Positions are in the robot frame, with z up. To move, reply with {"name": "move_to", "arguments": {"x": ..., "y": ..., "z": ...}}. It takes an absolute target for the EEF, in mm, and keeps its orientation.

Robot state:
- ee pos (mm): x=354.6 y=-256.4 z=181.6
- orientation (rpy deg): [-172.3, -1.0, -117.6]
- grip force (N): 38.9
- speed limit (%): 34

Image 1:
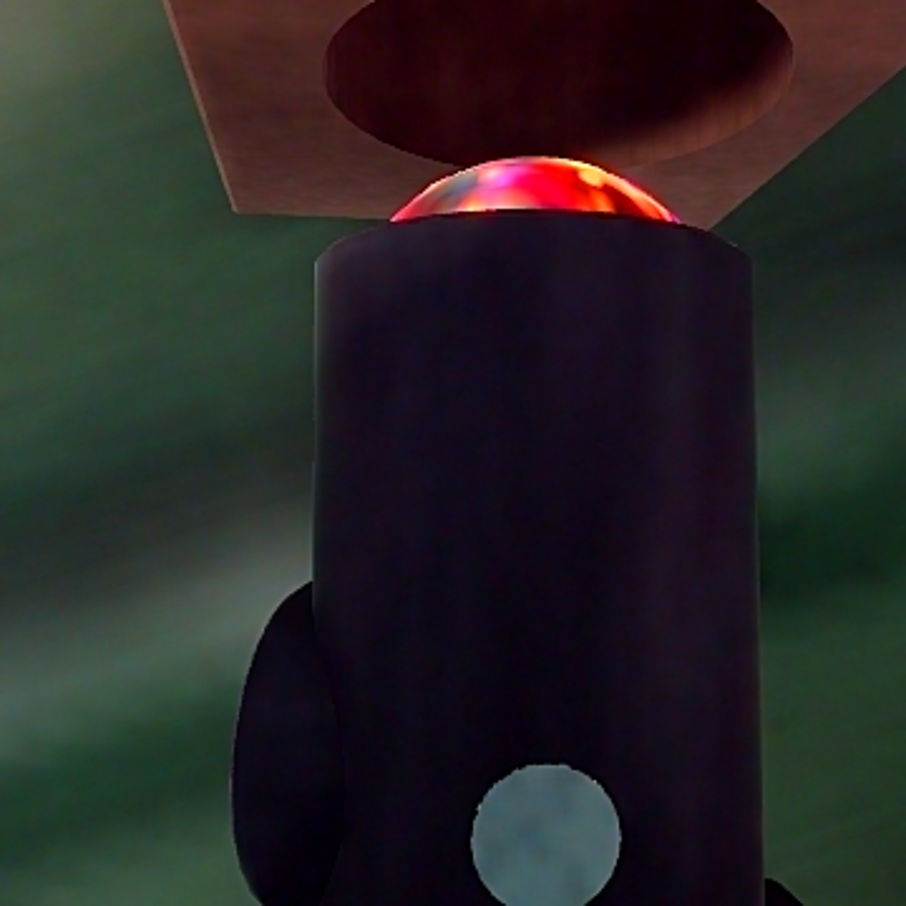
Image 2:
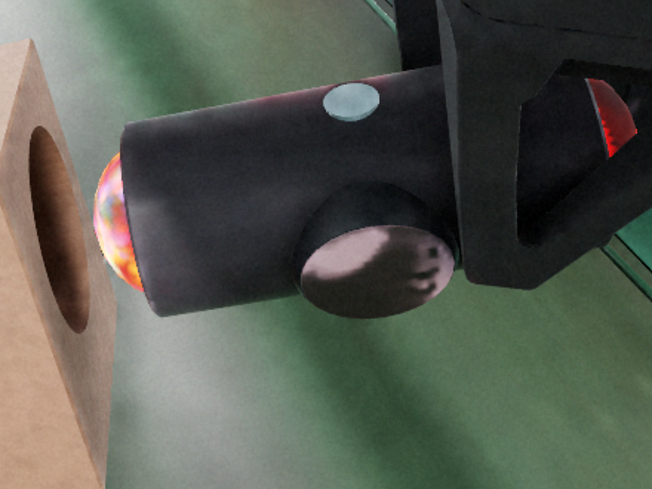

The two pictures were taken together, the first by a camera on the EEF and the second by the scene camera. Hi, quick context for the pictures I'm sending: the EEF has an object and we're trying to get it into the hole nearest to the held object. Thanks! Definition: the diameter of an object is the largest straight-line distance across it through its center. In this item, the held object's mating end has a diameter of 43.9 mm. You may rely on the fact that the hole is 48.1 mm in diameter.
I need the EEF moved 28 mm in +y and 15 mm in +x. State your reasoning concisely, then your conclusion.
Now at x=354.6 y=-256.4 z=181.6
Move by x=15.0 y=28.0 z=0.0
x: 354.6 + 15.0 = 369.6
y: -256.4 + 28.0 = -228.4
z: 181.6 + 0.0 = 181.6
Answer: {"name": "move_to", "arguments": {"x": 369.6, "y": -228.4, "z": 181.6}}
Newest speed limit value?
34%
